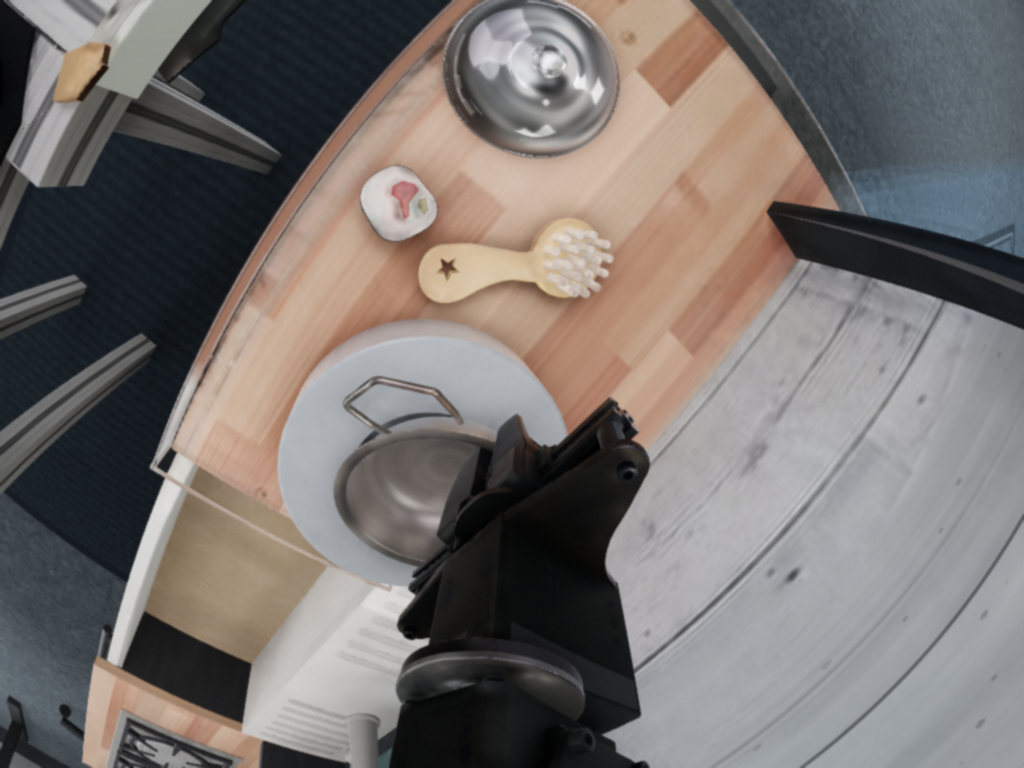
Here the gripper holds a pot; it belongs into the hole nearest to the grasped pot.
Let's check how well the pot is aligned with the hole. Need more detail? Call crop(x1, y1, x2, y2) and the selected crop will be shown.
crop(300, 320, 600, 620)
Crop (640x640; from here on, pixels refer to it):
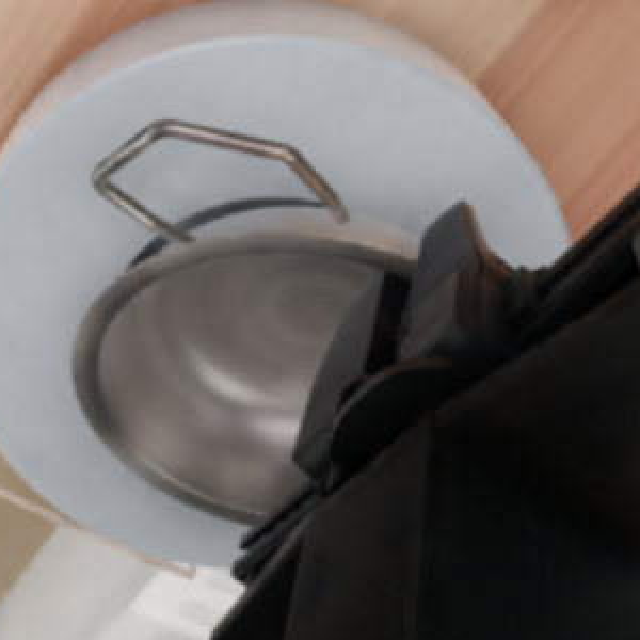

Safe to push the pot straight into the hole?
Not yet. Swing the pot's tail end 14° right and 13° closer to the camera, pivoting on its leading end. Shift the pot 11.7 mm left and 12.8 mm farther from the camera. Then push it straight in.
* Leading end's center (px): (315, 309)
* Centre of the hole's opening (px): (270, 348)
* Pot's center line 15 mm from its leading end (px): (309, 359)
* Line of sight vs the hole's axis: 34°
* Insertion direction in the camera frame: [-0.24, -0.36, 0.90]
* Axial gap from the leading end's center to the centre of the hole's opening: 6.9 mm
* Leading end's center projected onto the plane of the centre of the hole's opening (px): (312, 293)
